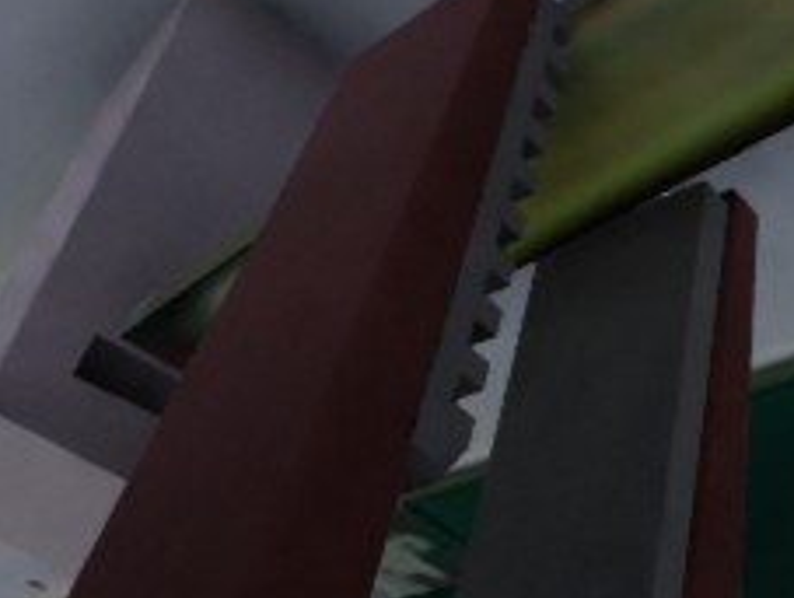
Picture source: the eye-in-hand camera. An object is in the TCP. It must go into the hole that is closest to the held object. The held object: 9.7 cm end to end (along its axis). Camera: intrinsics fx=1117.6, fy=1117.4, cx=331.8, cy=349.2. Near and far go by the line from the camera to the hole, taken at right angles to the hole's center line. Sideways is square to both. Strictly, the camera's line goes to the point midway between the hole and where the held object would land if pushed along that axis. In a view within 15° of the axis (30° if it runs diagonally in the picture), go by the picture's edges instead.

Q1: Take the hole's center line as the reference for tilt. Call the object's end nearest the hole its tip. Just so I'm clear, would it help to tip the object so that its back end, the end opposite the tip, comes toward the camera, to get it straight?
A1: Yes
